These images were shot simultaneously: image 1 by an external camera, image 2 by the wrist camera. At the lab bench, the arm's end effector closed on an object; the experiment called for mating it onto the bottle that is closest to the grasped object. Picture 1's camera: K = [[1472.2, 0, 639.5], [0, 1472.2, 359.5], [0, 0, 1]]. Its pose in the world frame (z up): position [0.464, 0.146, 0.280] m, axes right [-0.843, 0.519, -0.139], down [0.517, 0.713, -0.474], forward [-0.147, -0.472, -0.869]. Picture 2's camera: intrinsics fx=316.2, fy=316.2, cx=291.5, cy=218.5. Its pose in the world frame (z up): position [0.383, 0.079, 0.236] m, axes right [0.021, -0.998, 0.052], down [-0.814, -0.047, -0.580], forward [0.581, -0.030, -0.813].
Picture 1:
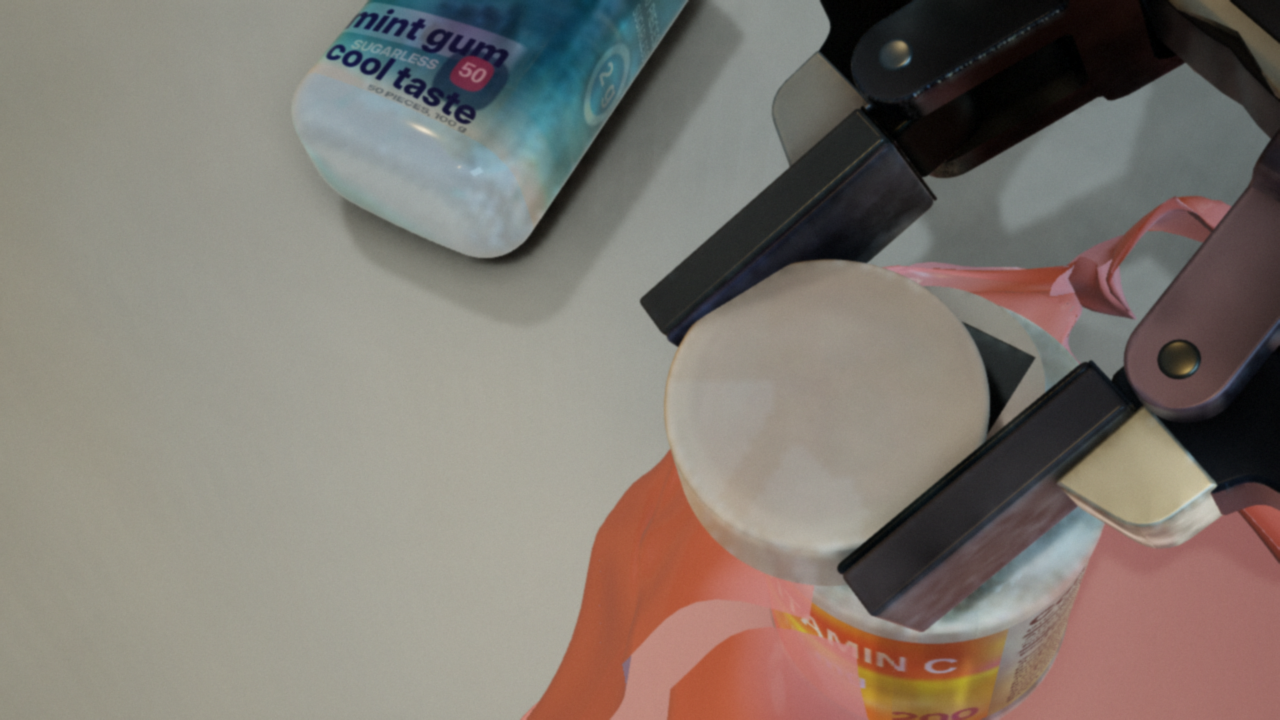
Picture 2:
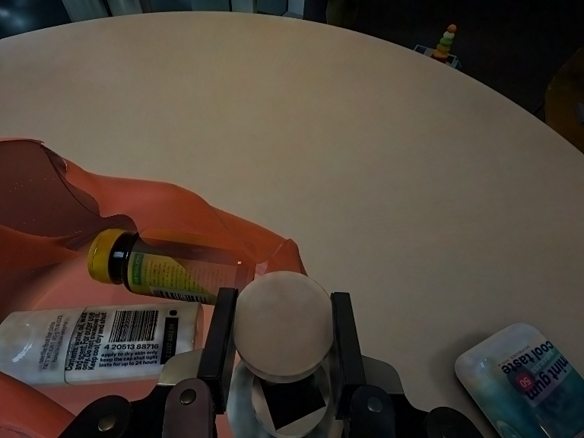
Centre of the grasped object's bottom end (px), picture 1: (827, 439)
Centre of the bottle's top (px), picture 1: (930, 381)
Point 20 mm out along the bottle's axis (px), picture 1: (935, 308)
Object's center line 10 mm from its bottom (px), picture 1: (824, 405)
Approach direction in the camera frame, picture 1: [0.14, 0.47, 0.87]
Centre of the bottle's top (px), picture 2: (290, 388)
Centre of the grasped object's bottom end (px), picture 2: (283, 328)
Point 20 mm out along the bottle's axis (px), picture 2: (293, 380)
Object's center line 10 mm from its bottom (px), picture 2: (284, 320)
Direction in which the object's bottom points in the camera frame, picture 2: [-0.04, 0.59, 0.81]
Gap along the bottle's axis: 12.2 mm
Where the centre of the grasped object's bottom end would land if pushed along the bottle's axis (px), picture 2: (282, 337)
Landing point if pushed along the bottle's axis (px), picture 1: (830, 478)

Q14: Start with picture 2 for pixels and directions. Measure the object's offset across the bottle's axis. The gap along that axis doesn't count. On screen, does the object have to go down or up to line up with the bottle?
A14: Down

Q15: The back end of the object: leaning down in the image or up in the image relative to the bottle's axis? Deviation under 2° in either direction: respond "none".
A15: none

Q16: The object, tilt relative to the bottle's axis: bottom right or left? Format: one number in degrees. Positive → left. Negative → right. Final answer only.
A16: 0

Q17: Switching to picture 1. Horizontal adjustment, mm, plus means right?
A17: 13.5 mm

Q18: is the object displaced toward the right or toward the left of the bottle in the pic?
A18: toward the left

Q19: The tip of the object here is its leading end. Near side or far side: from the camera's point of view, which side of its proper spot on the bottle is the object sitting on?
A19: Near side

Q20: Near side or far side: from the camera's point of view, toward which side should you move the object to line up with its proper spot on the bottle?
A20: Far side

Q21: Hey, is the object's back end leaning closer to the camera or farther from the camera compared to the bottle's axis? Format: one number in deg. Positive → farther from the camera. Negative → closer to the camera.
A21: -1

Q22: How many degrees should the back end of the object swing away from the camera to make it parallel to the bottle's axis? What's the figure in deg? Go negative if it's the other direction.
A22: 1
